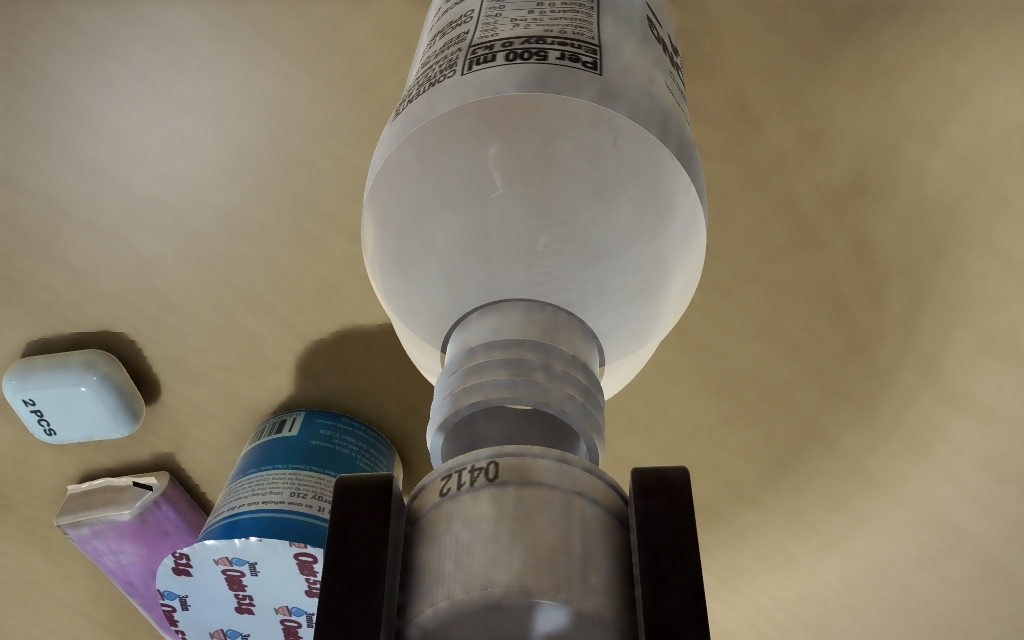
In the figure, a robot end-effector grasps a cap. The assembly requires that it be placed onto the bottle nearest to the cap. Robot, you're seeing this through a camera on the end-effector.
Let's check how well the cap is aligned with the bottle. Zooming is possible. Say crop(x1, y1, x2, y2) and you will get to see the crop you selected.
crop(310, 280, 670, 640)
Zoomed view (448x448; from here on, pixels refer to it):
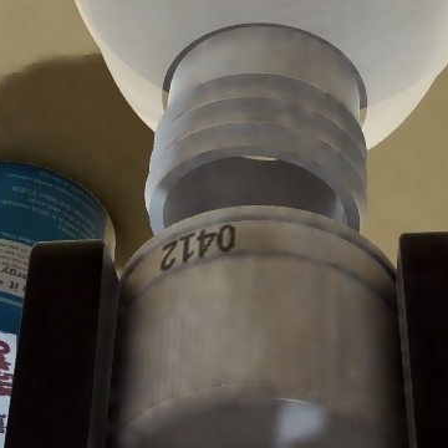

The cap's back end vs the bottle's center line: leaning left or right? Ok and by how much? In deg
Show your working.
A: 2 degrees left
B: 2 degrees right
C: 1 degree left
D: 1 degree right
Leading end at (260, 313)
10 mm back along its center line: (258, 386)
If it were straight, that would be at (254, 390)
The difference has a component of 4.0 px right
At about 9.68 px/mm, that's 4.0 / 9.68 = 0.4 mm
Its back end leans asin(0.4 / 10) = 2° that way, so its leading end points left
=> B

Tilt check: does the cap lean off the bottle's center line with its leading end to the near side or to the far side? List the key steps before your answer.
Leading end at (260, 313)
10 mm back along its center line: (258, 386)
If it were straight, that would be at (254, 390)
The difference has a component of 4.8 px to the near side
At about 5.75 px/mm, that's 4.8 / 5.75 = 0.8 mm
Its back end leans asin(0.8 / 10) = 5° that way, so its leading end points to the far side
=> far side

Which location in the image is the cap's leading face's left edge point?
(112, 305)

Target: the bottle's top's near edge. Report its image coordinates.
(259, 145)

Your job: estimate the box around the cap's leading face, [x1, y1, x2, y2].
[112, 203, 407, 409]

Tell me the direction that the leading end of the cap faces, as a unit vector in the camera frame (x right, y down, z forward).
[0.02, -0.57, 0.82]

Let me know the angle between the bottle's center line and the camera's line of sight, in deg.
48

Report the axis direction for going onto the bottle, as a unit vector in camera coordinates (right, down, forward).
[0.06, -0.64, 0.77]

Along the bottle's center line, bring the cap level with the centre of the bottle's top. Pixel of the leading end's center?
(266, 223)

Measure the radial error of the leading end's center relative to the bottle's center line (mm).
1.5

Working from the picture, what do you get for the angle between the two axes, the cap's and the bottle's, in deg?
5
